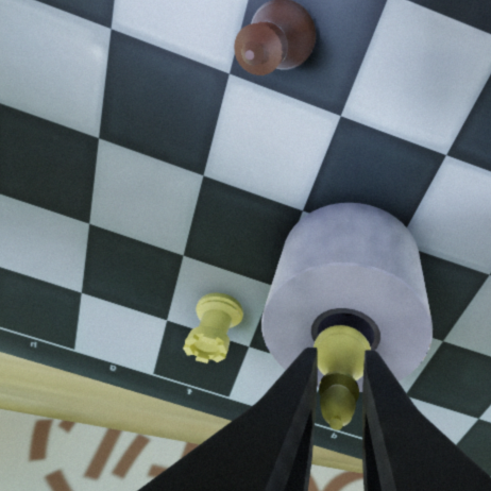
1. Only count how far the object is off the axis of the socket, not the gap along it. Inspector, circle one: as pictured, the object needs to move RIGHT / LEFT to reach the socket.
Right
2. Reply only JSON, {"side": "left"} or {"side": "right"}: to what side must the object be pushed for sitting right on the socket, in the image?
{"side": "right"}
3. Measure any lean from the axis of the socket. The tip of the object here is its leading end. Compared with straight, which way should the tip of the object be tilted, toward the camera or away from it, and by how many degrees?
Toward the camera, 17.5°
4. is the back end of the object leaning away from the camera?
no
